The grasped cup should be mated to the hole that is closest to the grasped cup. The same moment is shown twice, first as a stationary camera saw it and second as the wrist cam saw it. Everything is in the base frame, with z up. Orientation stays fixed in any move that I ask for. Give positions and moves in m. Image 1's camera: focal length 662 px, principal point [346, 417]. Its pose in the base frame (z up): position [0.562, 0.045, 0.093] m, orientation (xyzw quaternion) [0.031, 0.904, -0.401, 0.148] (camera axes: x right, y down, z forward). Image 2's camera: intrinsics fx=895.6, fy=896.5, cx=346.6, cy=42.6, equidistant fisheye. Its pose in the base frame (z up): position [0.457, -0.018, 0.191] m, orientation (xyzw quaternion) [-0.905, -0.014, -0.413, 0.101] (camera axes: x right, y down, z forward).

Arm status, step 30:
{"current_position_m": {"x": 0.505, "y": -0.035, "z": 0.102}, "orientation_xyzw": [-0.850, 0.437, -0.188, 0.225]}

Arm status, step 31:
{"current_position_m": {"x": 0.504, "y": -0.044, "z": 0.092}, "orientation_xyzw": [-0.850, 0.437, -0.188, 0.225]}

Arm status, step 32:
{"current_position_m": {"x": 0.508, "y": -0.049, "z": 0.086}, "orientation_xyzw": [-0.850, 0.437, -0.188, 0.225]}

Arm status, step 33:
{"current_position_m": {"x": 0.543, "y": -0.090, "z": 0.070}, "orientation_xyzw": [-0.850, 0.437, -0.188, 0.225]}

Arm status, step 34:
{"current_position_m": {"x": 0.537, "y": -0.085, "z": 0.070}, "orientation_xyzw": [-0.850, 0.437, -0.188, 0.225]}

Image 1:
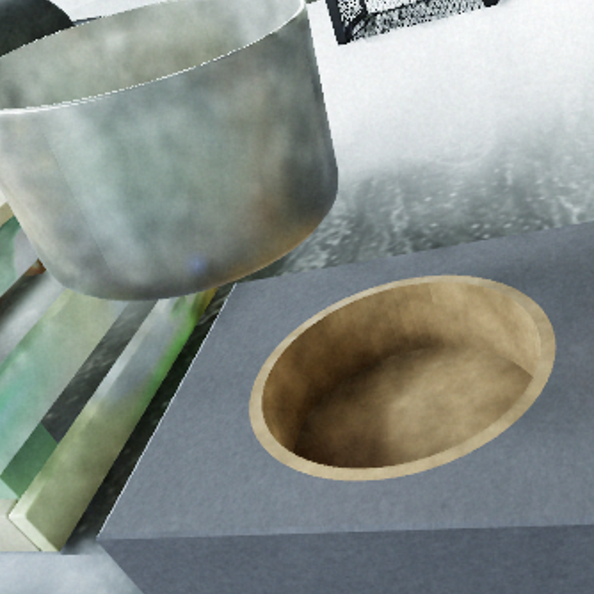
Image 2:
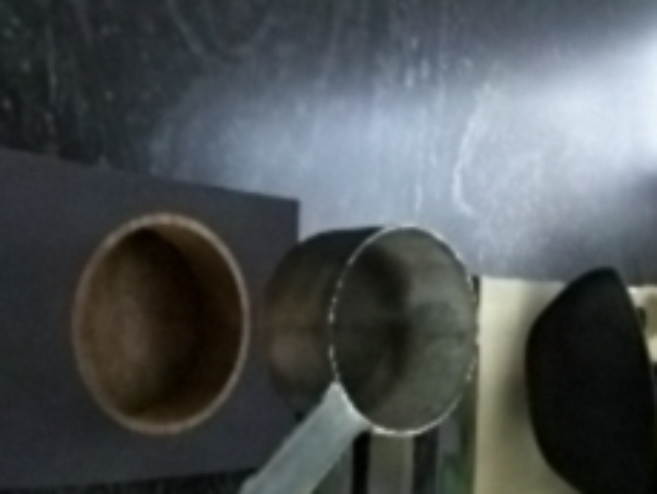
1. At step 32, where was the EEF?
{"x": 0.508, "y": -0.049, "z": 0.086}

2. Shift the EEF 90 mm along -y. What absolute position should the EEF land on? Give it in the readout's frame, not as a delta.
{"x": 0.537, "y": -0.175, "z": 0.070}

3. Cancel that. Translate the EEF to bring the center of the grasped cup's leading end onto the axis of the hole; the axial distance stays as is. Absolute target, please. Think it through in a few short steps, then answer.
Now at {"x": 0.537, "y": -0.085, "z": 0.070}
Move by {"x": -0.021, "y": 0.001, "z": 0.000}
x: 0.537 - 0.021 = 0.516
y: -0.085 + 0.001 = -0.084
z: 0.070 + 0.000 = 0.070
=> {"x": 0.516, "y": -0.084, "z": 0.070}
